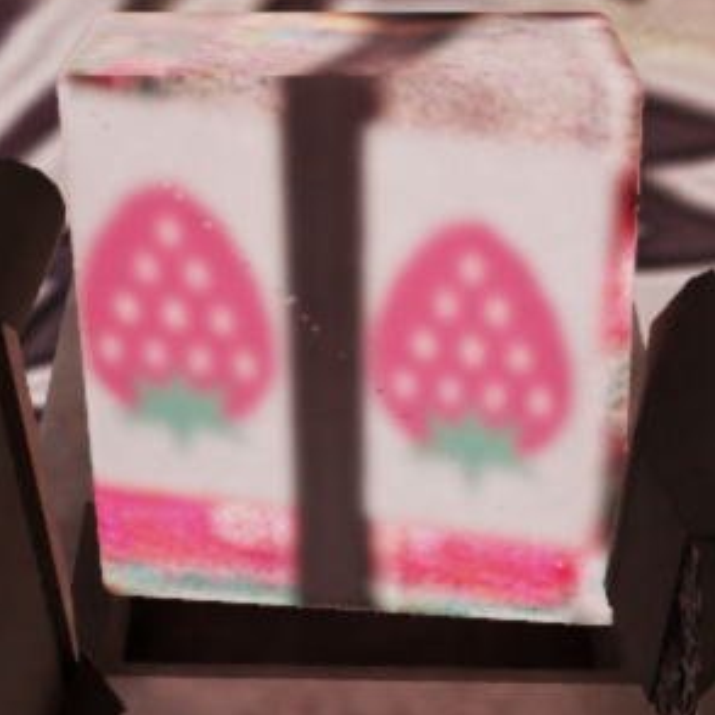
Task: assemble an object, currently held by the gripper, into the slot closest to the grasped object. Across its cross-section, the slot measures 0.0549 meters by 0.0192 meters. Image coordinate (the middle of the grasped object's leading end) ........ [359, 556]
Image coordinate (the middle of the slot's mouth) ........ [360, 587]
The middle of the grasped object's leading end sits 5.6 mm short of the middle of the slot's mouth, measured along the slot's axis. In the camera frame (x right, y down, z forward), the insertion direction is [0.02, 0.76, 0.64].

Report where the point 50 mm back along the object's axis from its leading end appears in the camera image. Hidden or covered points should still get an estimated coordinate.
[388, 128]
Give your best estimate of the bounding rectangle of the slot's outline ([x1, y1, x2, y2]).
[102, 513, 622, 670]
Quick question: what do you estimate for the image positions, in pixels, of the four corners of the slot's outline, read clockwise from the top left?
[124, 513], [596, 519], [622, 670], [102, 662]
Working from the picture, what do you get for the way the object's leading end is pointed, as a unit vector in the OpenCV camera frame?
[-0.03, 0.91, 0.41]
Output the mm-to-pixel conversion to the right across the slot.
9.0
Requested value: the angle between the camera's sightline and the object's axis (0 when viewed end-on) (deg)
51 degrees
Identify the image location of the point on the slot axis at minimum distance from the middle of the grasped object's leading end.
[360, 557]
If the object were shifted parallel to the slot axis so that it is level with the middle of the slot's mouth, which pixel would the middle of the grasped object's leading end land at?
[358, 586]
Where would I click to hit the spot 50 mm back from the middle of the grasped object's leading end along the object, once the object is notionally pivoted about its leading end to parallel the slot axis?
[367, 206]
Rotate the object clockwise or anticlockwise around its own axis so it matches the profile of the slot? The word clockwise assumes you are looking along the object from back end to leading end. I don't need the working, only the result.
Anticlockwise
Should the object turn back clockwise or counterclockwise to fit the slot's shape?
counterclockwise
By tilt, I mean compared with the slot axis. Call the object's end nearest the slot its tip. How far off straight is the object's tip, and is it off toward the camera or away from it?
16°, toward the camera
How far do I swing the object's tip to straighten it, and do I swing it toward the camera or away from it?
16°, away from the camera
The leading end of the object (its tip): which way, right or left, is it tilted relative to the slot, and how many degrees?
Left, 2°
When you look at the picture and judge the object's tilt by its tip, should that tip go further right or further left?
The tip should go further right.
